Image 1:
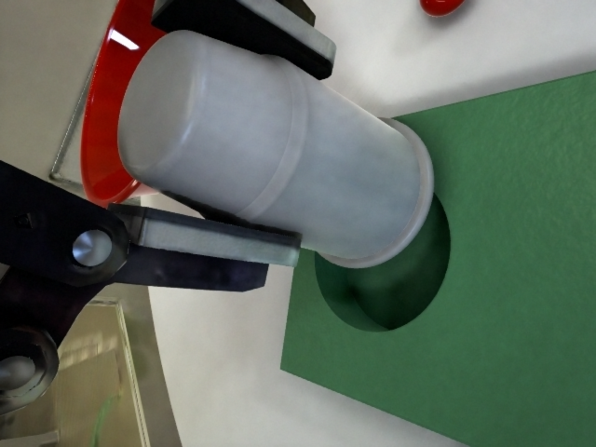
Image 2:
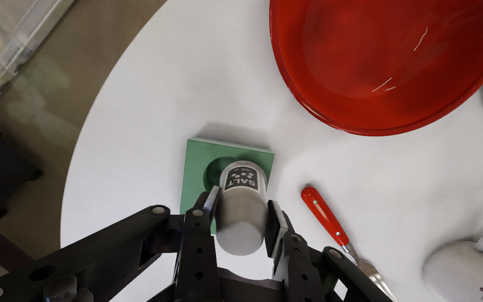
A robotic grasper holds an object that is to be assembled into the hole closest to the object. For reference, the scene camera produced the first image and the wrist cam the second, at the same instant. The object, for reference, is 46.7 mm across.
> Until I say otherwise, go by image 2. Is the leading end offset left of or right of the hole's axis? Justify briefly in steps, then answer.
Leading end at (243, 181), hole at (227, 180)
Gap along the axis ≈ 4.4 mm
Pushed straight in, it lands at (243, 180)
Its miss has a component of 16.0 px right
Scale that way ≈ 0.98 px/mm
Offset = 16.0 / 0.98 = 16.3 mm
=> Right

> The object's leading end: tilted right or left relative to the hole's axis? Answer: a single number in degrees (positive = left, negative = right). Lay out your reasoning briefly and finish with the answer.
Leading end at (243, 181)
50 mm back along its center line: (241, 215)
If it were straight, that would be at (243, 209)
The difference has a component of 1.2 px left
At about 1.42 px/mm, that's 1.2 / 1.42 = 0.8 mm
Its back end leans asin(0.8 / 50) = 1° that way, so its leading end points right
=> -1

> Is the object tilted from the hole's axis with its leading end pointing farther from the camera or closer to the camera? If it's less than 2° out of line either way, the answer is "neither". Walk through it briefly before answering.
If it were straight, the object would be seen about 22° from end-on
It's seen about 28° from end-on
Its back end leans 28 - 22 = 6° farther from the camera, so its leading end points closer to the camera
=> Closer
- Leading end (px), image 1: (363, 193)
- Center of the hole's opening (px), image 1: (372, 248)
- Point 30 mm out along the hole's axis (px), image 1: (302, 230)
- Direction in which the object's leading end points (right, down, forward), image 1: [0.66, 0.18, 0.73]
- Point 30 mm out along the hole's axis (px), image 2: (223, 193)
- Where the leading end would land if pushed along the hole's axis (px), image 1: (371, 196)

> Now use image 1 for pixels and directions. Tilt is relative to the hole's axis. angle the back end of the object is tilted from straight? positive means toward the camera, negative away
+6°

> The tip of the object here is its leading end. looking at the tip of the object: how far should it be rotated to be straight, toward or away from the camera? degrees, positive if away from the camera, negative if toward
-6°
